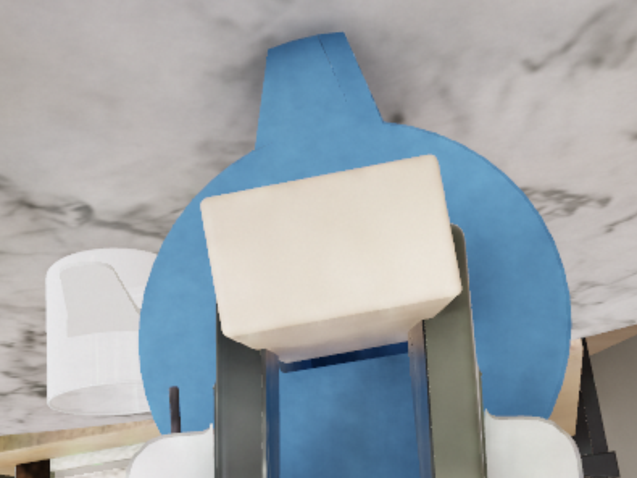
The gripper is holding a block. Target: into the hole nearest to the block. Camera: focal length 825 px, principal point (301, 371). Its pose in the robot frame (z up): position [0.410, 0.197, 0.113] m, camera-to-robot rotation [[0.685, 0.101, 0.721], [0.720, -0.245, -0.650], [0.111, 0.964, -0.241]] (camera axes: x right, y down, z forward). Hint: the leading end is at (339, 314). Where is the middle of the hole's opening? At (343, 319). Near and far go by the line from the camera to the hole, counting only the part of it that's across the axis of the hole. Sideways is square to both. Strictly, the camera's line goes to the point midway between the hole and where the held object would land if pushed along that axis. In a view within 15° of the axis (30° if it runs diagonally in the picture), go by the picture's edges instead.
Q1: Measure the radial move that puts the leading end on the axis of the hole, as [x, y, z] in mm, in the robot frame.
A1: [0.0, 0.0, -0.1]
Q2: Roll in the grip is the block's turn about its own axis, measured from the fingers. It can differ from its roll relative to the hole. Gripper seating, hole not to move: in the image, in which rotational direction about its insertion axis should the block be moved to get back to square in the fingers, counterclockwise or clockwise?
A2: Clockwise
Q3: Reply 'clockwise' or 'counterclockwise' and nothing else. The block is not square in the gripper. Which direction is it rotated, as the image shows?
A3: counterclockwise
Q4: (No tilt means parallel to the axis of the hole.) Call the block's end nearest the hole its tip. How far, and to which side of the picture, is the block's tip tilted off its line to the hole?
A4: 2° to the left
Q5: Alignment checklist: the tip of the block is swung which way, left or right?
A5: left
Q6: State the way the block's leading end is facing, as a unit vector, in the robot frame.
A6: [0.76, -0.61, -0.21]
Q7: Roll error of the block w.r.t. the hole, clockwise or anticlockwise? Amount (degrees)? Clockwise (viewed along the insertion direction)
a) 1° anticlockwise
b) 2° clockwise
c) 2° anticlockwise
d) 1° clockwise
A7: c
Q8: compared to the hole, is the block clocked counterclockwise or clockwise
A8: counterclockwise
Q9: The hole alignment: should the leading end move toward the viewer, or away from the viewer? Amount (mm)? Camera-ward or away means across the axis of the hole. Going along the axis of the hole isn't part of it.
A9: away, 0.1 mm
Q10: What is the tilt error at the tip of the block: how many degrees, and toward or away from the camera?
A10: 14° away from the camera
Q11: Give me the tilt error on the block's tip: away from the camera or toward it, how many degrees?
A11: Away from the camera, 14°
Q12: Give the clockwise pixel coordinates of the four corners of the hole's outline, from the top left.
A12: (270, 290), (406, 265), (419, 350), (280, 373)
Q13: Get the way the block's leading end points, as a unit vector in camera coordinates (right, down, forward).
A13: [0.06, 0.03, 1.00]
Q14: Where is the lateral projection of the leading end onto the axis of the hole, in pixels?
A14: (340, 314)
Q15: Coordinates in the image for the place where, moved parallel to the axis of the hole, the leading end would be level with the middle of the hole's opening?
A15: (342, 320)
